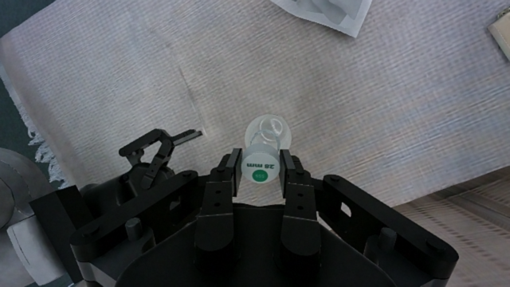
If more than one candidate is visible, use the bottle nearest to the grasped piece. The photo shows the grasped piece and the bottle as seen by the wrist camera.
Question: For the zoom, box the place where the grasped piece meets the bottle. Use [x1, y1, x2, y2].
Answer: [200, 120, 300, 220]
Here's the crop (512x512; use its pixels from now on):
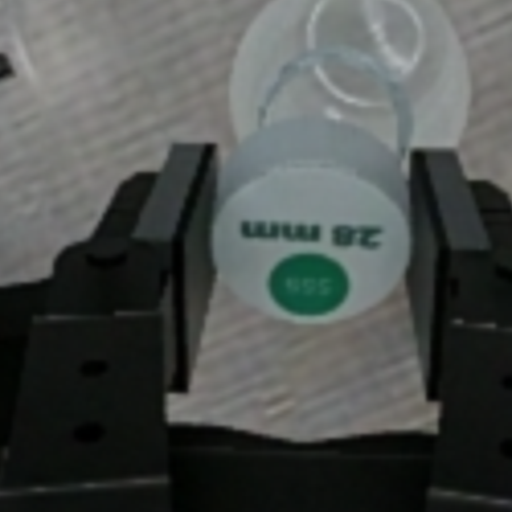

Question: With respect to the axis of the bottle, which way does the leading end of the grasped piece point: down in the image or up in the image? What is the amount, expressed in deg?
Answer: Up, 23 degrees

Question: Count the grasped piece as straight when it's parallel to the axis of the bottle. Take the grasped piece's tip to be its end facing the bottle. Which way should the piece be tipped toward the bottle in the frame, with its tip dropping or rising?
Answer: dropping

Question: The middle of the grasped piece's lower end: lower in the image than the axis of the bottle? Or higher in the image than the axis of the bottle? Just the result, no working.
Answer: Lower

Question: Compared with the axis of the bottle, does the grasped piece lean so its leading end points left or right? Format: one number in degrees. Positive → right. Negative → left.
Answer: -4

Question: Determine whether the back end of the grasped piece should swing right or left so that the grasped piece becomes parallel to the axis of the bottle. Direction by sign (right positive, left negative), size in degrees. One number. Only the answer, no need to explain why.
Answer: -4

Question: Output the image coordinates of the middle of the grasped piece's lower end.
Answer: (312, 198)

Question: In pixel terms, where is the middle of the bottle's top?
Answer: (329, 137)

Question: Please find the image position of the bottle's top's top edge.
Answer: (329, 68)

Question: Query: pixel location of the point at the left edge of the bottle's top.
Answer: (261, 135)

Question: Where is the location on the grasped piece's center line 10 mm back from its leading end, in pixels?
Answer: (311, 235)

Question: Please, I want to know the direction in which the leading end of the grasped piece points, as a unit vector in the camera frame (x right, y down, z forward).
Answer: [0.04, -0.51, 0.86]

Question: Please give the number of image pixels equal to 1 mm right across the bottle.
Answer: 5.2

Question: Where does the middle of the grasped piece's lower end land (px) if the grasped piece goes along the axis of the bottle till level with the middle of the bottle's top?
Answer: (327, 162)

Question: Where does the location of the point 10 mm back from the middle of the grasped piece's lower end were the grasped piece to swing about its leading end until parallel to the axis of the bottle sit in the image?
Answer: (306, 211)

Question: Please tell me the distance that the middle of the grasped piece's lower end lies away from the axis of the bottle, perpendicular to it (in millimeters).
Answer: 4.9 mm
